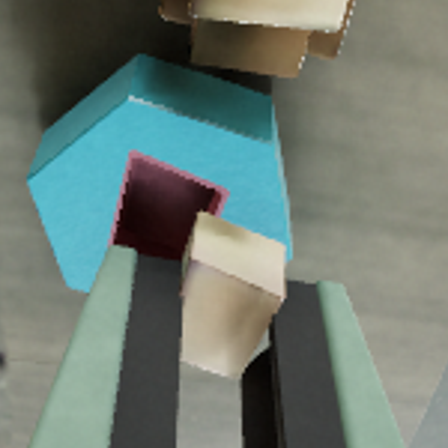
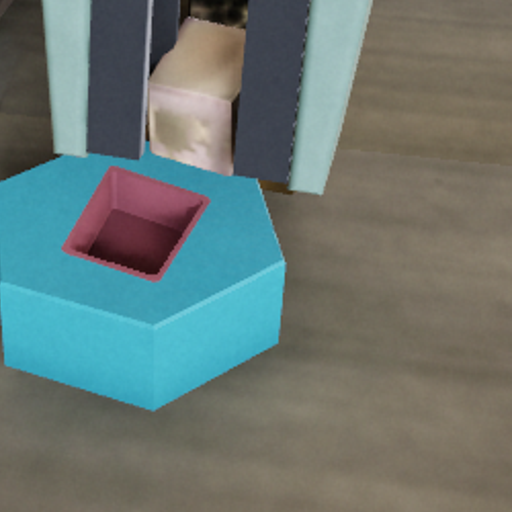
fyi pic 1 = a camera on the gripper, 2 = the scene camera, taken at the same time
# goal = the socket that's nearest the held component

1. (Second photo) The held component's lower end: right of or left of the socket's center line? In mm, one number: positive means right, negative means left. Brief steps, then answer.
Leading end at (208, 128), socket at (133, 220)
Gap along the axis ≈ 16.2 mm
Pushed straight in, it lands at (204, 214)
Its miss has a component of 71.3 px right
Scale that way ≈ 6.44 px/mm
Offset = 71.3 / 6.44 = 11.1 mm
Answer: 11.1
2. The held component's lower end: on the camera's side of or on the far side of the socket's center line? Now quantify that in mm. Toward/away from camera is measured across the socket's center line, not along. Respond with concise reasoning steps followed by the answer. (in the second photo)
The second photo: leading end at (208, 128), socket at (133, 220)
The first photo: leading end at (221, 270), socket at (161, 220)
Let g be the gap along the axis, d the offset away from the second photo's camera, and s the offset to the right in the second photo
s ≈ 11.1 mm
In the second photo it looks 13.8 mm out along the axis: 0.79 g + 0.61 d - 0.02 s = 13.8
In the first photo it looks 6.4 mm out along the axis: 0.6 g - 0.79 d - 0.15 s = 6.4
Solving: g = 16.2 mm, d = 2.1 mm
Answer: Far side, 2.1 mm
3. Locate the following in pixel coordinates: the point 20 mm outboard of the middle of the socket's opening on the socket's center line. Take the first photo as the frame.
(150, 296)
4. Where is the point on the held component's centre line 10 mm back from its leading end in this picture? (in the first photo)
(219, 315)
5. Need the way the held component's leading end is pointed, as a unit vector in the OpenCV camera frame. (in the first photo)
[0.01, -0.71, 0.70]
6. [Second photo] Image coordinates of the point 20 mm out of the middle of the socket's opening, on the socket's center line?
(133, 112)
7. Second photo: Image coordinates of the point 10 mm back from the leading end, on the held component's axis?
(211, 71)
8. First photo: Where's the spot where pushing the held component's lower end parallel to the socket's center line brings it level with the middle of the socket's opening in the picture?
(224, 210)
